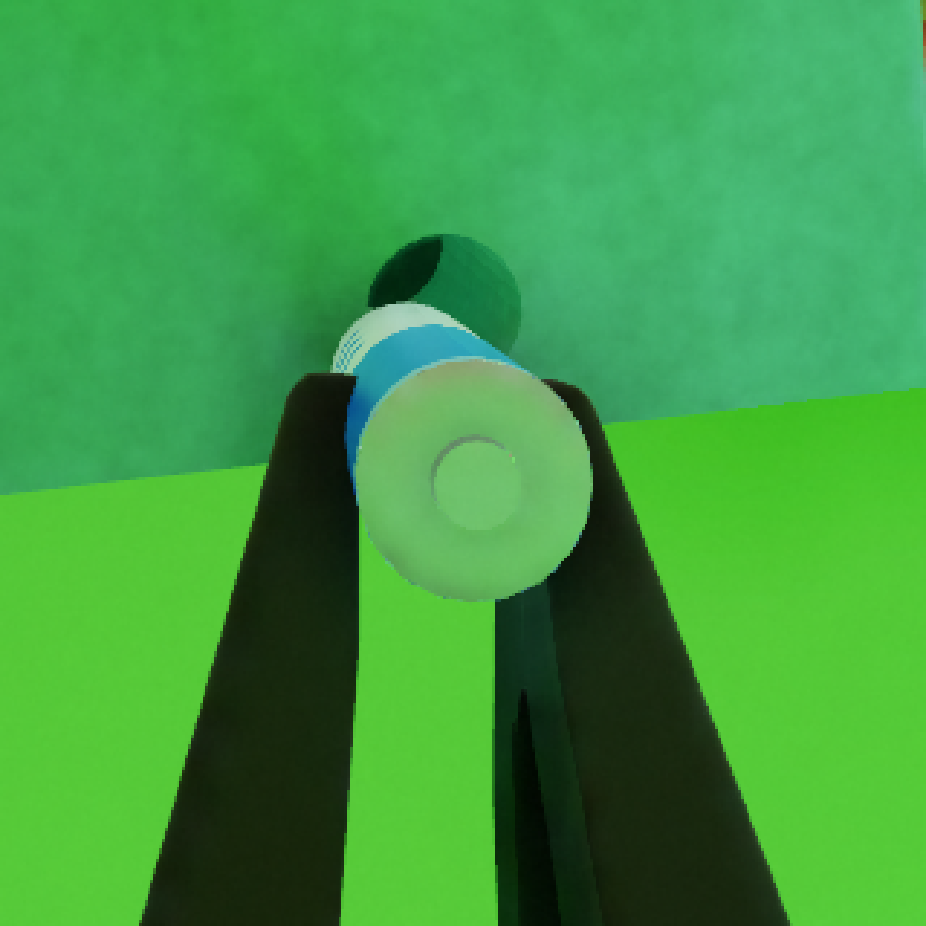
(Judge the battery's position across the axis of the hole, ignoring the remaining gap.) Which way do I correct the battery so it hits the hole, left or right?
right
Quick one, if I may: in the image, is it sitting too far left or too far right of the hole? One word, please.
left
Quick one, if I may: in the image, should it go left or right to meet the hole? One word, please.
right
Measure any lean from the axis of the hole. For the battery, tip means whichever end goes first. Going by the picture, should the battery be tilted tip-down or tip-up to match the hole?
tip-up
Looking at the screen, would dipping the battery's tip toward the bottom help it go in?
No
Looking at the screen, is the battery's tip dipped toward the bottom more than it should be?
Yes
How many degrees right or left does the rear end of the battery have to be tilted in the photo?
6.6° right.
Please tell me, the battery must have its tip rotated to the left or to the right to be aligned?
To the left.
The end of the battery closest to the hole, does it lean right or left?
It leans right.
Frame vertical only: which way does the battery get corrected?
Toward the top
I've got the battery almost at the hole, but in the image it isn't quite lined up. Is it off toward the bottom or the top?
bottom
